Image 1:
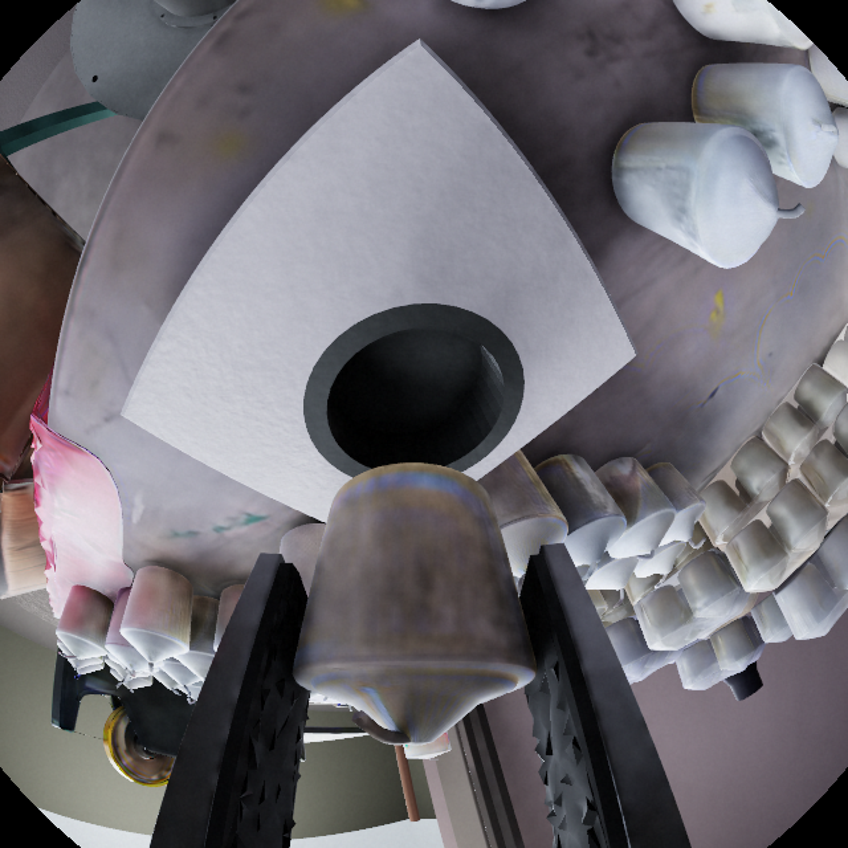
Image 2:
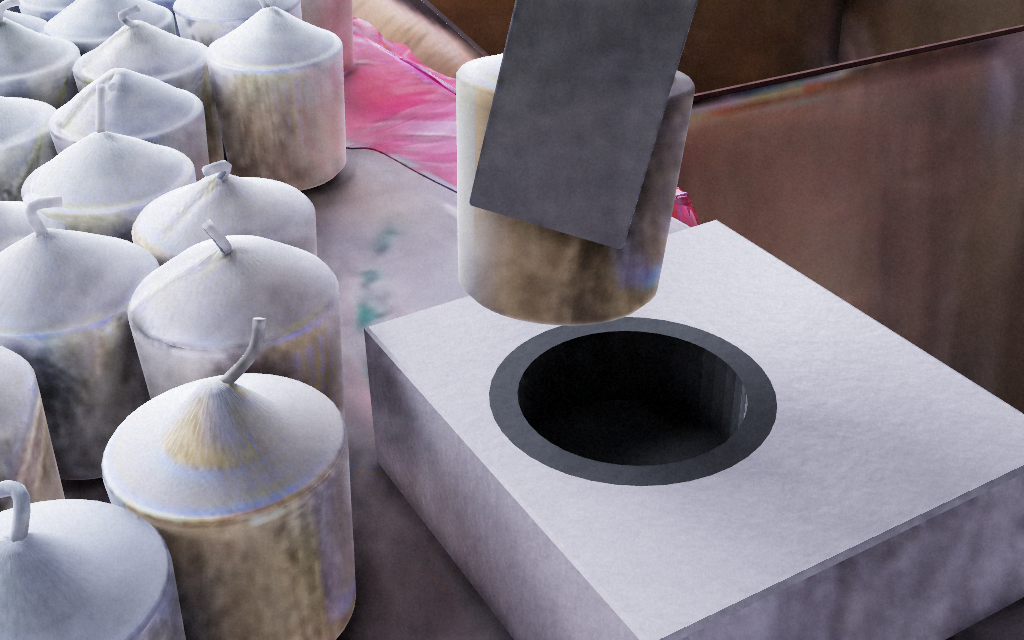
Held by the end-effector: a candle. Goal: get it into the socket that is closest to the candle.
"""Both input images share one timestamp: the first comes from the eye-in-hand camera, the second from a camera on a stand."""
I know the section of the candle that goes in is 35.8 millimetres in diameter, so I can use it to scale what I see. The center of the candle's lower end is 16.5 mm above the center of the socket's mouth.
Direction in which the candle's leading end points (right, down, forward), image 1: [-0.03, -0.62, 0.78]
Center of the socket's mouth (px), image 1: (418, 410)
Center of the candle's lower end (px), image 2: (556, 290)
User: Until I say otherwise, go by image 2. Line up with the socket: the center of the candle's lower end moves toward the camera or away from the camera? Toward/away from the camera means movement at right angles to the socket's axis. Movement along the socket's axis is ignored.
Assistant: Toward
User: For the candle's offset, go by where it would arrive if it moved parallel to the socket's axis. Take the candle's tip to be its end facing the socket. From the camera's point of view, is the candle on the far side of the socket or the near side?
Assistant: The far side
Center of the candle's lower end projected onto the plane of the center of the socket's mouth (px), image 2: (556, 369)
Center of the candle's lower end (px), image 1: (412, 513)
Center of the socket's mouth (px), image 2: (631, 392)
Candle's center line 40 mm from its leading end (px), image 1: (415, 706)
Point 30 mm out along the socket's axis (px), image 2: (638, 241)
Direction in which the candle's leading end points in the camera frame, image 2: [-0.04, 0.92, 0.39]
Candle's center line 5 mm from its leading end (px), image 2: (558, 263)
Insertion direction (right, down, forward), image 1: [-0.20, -0.63, 0.75]
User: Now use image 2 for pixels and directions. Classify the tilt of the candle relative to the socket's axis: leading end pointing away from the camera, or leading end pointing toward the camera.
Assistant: Toward
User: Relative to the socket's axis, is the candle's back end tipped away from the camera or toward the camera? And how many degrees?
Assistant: Away, 9.3°
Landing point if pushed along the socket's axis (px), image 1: (400, 459)
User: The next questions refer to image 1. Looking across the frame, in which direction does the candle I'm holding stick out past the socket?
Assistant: To the left.
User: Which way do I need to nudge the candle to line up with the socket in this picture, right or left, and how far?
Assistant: Right, 6.8 mm
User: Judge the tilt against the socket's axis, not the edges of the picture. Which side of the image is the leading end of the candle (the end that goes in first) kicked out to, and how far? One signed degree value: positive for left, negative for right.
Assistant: -9.3°
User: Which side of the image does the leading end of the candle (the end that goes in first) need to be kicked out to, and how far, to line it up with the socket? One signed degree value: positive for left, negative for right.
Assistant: 9.3°
